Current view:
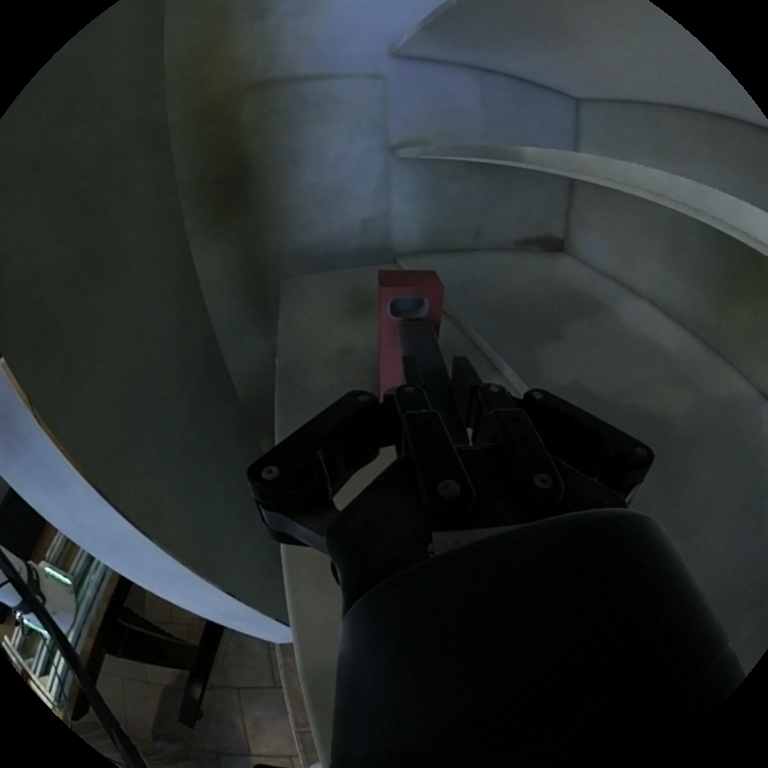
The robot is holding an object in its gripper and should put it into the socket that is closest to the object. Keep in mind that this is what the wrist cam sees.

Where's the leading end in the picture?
x=414, y=327
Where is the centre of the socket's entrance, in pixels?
x=408, y=307
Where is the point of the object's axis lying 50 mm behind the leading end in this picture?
x=429, y=383
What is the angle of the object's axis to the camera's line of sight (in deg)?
41 degrees
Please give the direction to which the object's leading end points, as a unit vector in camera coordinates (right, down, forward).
[-0.11, -0.75, 0.65]
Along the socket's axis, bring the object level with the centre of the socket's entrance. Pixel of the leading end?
x=413, y=325
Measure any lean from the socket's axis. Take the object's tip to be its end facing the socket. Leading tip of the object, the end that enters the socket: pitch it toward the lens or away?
Away
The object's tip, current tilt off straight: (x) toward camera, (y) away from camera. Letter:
x
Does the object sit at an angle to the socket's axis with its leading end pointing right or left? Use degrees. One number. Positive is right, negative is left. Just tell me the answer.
0
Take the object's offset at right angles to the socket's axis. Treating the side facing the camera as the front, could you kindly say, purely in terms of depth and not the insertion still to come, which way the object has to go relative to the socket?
Toward the front
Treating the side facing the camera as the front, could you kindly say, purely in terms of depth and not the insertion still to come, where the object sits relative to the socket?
Behind it
